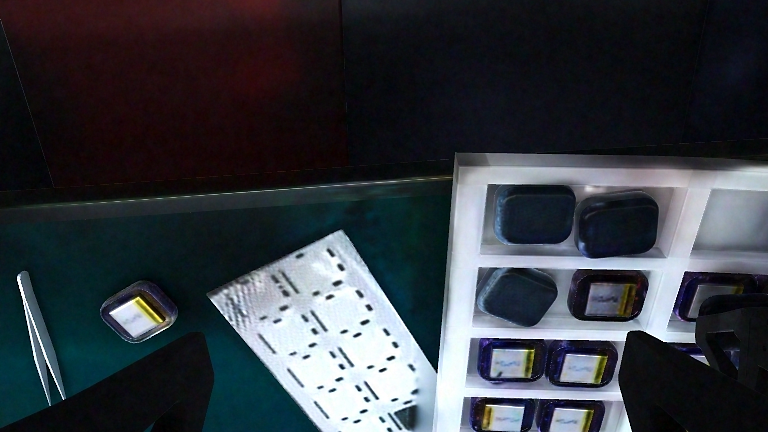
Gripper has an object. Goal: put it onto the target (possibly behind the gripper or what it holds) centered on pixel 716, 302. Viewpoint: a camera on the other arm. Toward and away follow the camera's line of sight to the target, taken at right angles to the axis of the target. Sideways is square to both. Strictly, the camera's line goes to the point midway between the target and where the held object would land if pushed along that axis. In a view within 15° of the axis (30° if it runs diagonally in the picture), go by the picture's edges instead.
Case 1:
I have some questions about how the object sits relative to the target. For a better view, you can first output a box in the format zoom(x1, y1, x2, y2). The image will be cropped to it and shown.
zoom(628, 230, 768, 370)
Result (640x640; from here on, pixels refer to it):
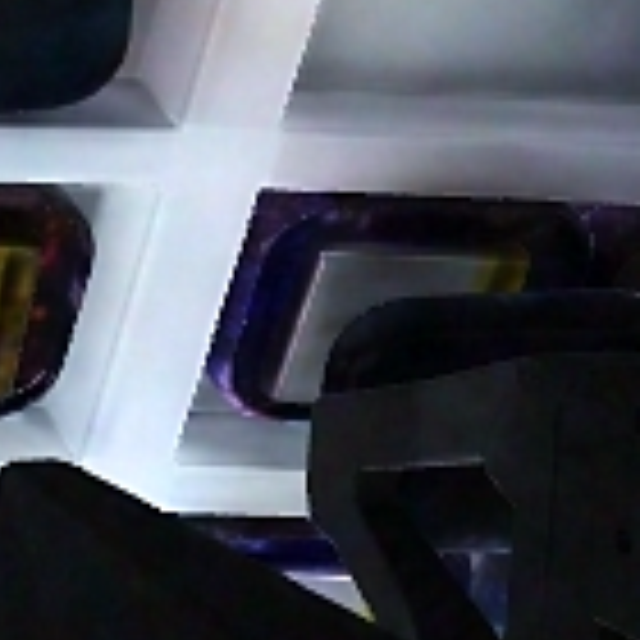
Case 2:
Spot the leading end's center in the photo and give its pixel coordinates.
(487, 422)
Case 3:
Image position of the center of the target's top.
(402, 333)
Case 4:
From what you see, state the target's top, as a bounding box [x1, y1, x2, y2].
[270, 250, 539, 413]
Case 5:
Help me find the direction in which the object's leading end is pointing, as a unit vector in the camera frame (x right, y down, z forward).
[0.00, -0.28, 0.96]
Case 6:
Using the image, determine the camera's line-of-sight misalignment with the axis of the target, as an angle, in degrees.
46 deg
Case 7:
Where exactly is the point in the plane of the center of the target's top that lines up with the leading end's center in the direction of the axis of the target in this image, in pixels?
(424, 352)
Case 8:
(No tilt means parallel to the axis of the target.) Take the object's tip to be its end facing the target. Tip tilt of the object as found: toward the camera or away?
As found, the tip is tilted 6° away from the camera.
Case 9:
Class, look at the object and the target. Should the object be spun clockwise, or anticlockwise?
clockwise
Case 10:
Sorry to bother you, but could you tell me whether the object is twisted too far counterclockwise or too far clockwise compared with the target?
Counterclockwise
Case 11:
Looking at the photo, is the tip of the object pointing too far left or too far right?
It's pointing too far left.
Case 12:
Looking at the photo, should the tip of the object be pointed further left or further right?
It should be pointed further right.
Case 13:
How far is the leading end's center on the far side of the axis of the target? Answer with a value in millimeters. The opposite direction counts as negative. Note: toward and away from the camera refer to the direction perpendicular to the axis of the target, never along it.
5.0
